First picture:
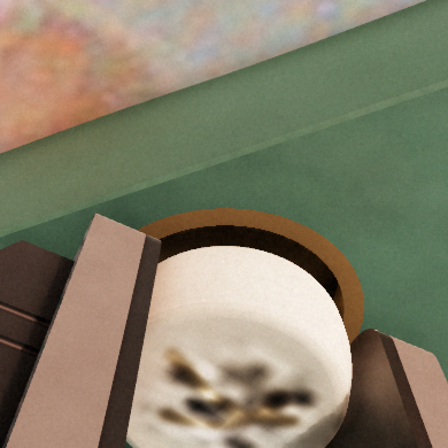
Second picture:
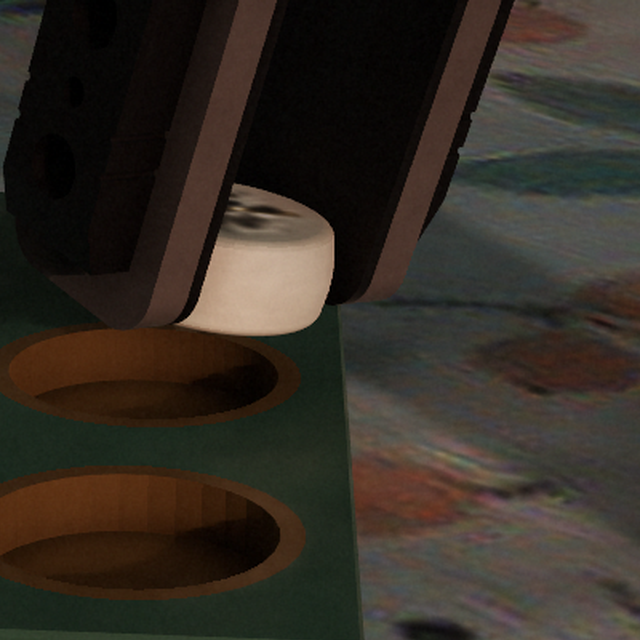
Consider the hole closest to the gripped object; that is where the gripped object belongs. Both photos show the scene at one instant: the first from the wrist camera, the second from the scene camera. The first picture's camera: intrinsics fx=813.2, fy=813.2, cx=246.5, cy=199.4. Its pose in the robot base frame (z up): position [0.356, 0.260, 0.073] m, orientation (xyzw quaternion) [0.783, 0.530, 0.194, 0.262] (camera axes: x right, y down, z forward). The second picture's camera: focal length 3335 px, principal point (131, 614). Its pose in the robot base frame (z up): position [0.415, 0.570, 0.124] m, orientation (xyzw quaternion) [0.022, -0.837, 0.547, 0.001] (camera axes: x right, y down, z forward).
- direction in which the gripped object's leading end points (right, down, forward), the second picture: [-0.16, 0.91, 0.38]
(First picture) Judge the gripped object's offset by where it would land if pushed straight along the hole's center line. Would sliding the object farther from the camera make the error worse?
No
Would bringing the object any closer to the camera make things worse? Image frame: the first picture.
Yes
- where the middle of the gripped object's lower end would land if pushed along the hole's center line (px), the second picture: (203, 384)
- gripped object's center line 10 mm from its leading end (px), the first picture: (223, 403)
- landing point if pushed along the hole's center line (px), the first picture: (229, 273)
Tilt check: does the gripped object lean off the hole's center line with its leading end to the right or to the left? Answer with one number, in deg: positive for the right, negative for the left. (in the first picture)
4
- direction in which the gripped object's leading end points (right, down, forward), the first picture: [0.04, -0.52, 0.85]
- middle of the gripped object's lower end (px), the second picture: (206, 300)
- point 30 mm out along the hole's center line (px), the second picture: (151, 97)
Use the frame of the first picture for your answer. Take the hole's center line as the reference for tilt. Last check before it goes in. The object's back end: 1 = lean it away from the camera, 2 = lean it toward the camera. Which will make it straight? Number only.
1
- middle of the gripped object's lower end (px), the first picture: (230, 334)
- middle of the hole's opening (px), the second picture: (143, 371)
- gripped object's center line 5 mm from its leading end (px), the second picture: (214, 255)
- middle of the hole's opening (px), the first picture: (224, 317)
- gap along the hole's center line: 9 mm
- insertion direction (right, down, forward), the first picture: [-0.03, -0.62, 0.79]
